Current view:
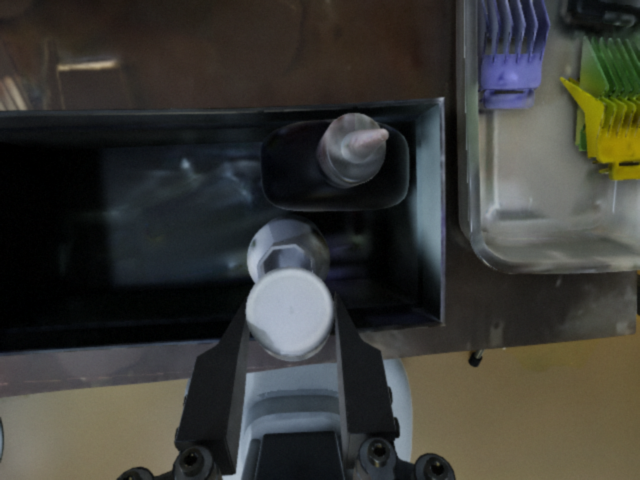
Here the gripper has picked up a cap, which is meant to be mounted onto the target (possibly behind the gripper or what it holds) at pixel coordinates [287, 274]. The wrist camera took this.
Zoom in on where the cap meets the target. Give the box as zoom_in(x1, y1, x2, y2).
zoom_in(240, 210, 450, 420)
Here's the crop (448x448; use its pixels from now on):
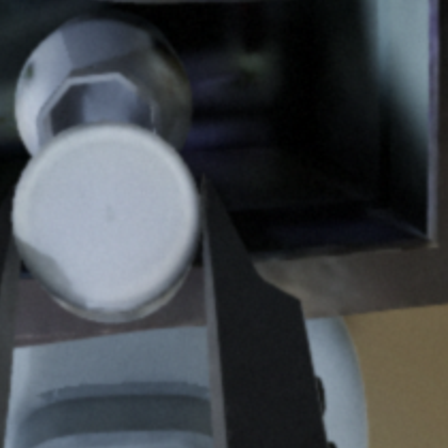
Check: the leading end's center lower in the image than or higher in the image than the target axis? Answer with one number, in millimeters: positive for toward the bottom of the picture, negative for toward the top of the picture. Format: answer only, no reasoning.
15
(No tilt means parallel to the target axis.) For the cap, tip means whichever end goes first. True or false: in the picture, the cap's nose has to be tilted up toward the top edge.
True
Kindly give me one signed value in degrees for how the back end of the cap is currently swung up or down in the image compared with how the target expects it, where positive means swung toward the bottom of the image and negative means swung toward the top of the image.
-27.6°
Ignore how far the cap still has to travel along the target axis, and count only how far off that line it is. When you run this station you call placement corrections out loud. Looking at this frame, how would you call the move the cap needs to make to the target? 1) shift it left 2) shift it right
1
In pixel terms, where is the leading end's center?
(111, 233)
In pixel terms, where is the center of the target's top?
(101, 136)
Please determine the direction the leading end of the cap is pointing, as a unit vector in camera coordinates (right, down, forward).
[-0.05, 0.36, 0.93]
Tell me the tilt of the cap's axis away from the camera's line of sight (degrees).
9.4 degrees
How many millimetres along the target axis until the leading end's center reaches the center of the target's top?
Can't tell exactly when looking along the axis: roughly 3 to 22 mm. A look from the side would help.
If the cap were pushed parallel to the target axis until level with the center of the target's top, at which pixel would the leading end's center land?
(112, 205)
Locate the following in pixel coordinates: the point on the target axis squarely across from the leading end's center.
(98, 156)
